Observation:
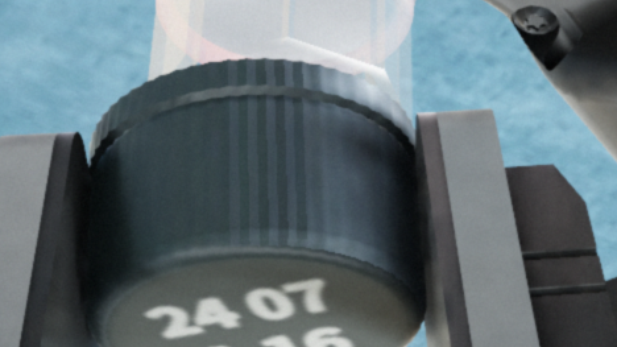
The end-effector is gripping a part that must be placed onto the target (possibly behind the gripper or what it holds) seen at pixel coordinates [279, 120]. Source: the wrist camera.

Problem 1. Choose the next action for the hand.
Swing the part's back end 4° left, pivoting on its leading end. Move the part 0.002 m right. Then push it straight on.
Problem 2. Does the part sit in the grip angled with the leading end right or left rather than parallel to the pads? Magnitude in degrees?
0°
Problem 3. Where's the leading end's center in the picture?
(254, 153)
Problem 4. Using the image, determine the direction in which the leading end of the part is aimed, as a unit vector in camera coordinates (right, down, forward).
[-0.06, -0.82, 0.57]
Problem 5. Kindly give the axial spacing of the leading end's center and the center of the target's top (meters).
0.004 m
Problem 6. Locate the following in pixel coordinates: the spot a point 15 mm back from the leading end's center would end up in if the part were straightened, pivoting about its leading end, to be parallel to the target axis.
(247, 292)
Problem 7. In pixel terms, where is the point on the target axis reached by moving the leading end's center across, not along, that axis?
(278, 155)
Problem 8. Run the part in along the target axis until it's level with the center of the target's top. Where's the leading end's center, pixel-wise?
(256, 117)
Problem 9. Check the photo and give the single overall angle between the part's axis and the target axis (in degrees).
4°
